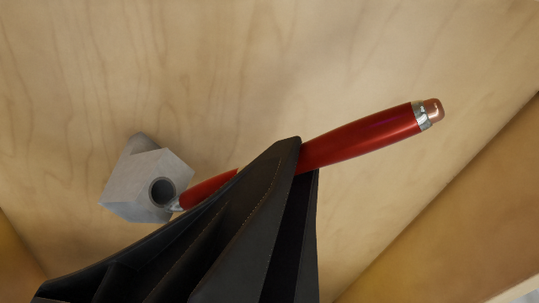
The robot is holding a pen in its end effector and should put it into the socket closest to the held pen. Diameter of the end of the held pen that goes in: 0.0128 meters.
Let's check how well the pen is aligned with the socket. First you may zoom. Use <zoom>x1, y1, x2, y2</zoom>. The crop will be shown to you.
<zoom>120, 140, 220, 240</zoom>
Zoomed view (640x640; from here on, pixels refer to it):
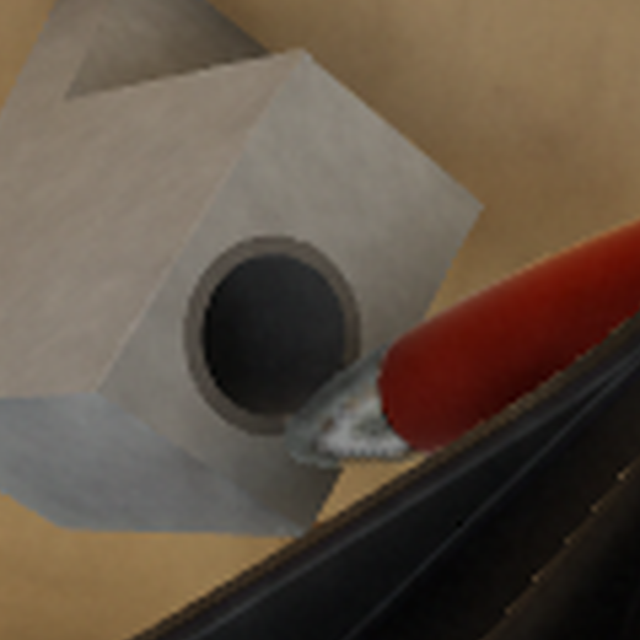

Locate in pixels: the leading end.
(300, 440)

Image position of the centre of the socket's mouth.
(275, 335)

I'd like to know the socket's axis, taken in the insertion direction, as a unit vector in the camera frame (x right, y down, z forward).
[-0.77, 0.12, 0.63]

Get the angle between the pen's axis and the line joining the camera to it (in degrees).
42°

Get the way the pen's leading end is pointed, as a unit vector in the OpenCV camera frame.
[-0.81, 0.32, 0.49]

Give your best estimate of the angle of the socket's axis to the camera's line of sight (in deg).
33°

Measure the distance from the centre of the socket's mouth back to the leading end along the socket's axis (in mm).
2 mm

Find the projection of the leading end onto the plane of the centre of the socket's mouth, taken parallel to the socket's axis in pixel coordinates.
(283, 440)

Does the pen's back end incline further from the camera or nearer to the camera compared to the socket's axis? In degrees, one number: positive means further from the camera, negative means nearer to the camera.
+7

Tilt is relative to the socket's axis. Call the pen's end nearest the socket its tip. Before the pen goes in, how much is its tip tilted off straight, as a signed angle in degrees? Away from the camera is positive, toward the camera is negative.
-7°

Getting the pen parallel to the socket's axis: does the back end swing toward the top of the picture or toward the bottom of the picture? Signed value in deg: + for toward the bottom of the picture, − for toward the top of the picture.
+13

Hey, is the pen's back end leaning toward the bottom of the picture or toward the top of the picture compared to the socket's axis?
Up

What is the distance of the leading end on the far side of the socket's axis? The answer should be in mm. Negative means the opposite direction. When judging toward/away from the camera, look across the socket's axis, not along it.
+1

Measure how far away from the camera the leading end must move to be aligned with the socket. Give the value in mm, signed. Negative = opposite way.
-1
